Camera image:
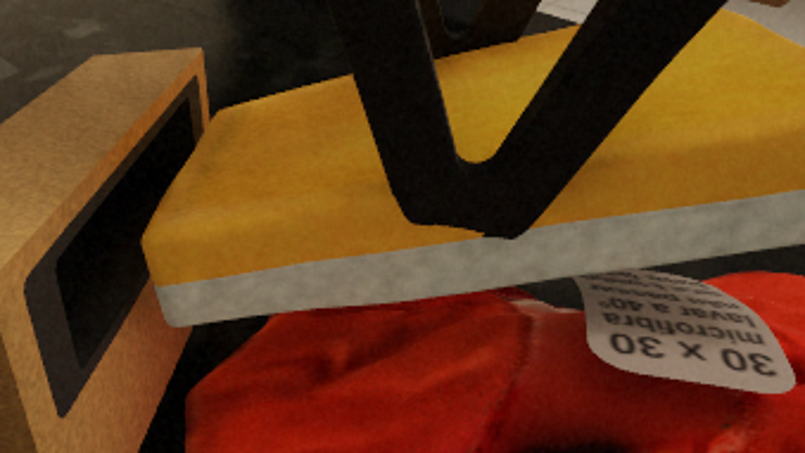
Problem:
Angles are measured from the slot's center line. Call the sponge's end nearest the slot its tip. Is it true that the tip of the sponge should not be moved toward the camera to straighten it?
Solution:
No
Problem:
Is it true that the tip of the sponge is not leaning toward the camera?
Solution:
Yes
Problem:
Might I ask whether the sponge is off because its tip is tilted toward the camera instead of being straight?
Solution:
No
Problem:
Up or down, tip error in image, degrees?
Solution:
Down 9.7°
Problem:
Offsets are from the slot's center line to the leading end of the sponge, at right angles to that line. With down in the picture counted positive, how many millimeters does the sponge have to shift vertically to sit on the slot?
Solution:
1.3 mm
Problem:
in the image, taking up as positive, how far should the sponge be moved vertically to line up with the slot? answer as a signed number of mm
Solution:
-1.3 mm
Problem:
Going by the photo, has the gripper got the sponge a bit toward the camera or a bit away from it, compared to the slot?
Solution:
A bit away from the camera, 23.2 mm.
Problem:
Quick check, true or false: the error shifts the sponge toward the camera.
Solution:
False
